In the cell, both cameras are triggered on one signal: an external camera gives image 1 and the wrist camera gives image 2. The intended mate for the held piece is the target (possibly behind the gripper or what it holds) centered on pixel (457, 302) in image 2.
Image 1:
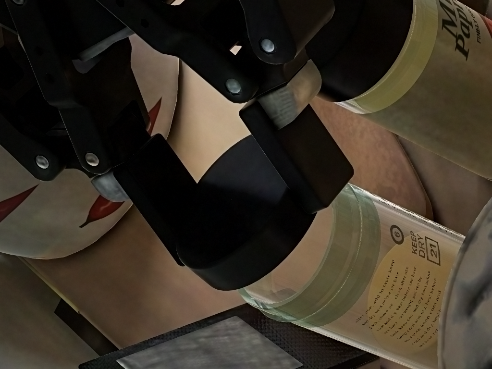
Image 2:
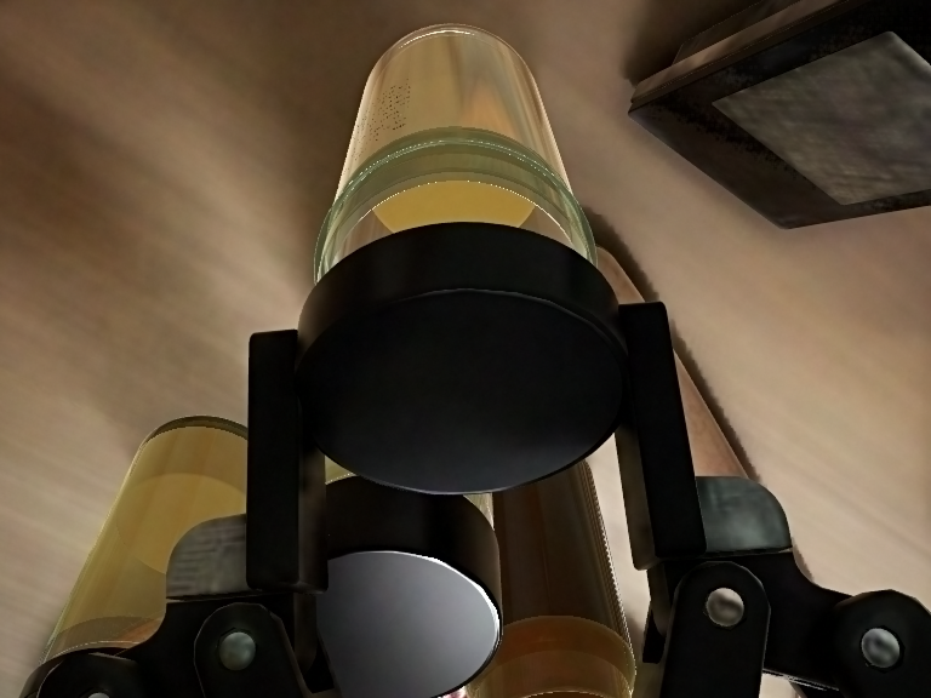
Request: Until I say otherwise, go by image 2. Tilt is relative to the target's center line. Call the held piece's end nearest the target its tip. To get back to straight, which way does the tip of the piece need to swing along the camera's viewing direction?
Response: Away from the camera
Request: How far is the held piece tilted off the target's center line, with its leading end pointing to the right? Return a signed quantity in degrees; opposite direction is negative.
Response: -1
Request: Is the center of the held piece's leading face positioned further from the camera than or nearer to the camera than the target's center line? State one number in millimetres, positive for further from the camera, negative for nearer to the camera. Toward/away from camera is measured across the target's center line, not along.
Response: 3.3
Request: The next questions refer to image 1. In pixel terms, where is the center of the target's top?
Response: [281, 236]
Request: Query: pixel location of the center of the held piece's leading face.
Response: [262, 219]
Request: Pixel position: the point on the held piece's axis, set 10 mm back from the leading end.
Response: [240, 200]
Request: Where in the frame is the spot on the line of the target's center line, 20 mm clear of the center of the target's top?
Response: [233, 216]
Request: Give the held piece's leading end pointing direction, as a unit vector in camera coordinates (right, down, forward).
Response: [0.68, 0.55, 0.48]
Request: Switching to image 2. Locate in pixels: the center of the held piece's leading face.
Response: [460, 345]
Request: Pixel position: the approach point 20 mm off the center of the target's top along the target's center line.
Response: [459, 370]
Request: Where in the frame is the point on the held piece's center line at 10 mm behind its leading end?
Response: [463, 394]
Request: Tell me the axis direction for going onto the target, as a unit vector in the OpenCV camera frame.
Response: [-0.02, -0.53, 0.84]
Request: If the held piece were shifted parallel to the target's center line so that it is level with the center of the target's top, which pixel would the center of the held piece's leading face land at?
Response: [460, 320]
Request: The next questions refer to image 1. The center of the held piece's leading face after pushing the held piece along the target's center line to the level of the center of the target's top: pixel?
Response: [281, 226]
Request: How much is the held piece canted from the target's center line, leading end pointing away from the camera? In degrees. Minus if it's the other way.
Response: -9
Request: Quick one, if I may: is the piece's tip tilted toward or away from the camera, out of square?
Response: Toward
